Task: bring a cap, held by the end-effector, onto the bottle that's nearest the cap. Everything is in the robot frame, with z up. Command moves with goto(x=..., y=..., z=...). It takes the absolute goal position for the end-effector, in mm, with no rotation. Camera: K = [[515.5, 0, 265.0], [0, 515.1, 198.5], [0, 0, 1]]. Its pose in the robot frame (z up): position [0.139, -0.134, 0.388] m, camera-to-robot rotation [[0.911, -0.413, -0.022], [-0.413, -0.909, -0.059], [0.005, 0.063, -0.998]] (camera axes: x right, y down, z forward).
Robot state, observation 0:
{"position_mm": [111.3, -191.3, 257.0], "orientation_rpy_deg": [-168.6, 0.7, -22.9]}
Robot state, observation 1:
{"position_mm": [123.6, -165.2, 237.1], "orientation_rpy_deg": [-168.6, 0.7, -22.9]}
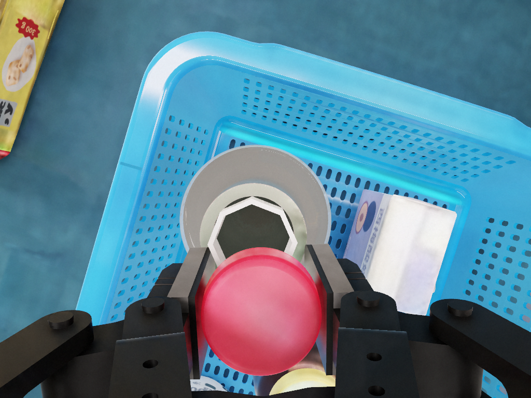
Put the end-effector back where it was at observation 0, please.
goto(x=111.3, y=-191.3, z=257.0)
